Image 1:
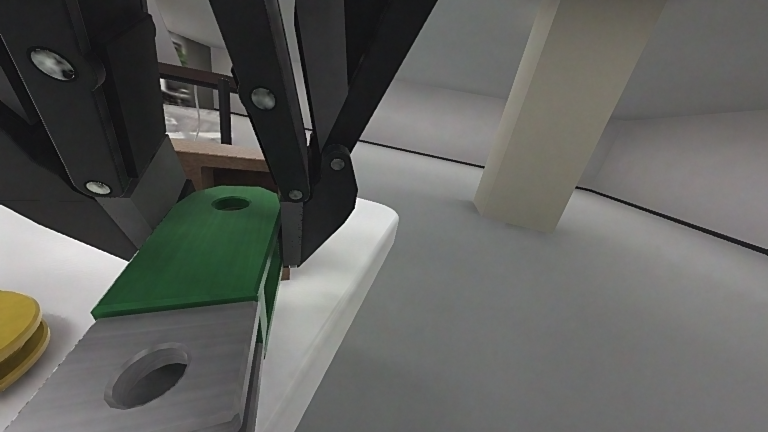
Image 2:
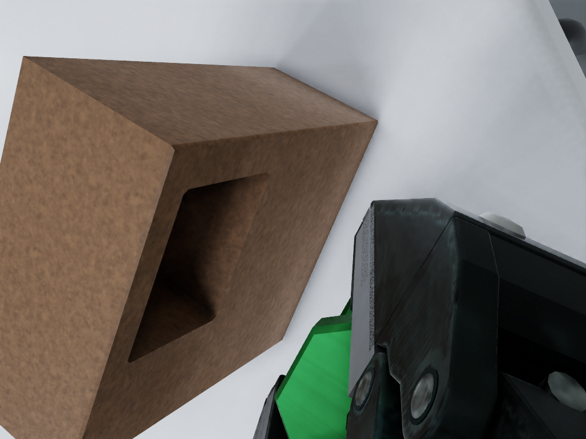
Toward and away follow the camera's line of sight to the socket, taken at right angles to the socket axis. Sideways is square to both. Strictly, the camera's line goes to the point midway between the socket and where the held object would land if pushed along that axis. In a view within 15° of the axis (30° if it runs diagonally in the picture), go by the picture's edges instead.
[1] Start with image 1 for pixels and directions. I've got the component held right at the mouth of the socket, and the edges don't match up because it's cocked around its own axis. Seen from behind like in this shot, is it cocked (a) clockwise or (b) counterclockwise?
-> b

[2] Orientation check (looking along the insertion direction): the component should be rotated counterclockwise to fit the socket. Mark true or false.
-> False

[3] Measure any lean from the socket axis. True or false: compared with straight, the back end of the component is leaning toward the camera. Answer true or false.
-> false

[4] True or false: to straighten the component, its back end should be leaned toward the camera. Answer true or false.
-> true

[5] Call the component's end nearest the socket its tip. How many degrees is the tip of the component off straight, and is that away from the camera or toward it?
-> 6°, toward the camera

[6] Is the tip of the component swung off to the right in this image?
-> Yes.

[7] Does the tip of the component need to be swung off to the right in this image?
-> No.

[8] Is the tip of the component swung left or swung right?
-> It's swung right.

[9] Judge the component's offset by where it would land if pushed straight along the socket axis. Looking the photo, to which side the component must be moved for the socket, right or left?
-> Left

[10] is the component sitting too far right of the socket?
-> yes

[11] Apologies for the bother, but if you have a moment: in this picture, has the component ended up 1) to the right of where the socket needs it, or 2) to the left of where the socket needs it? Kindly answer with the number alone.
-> 1
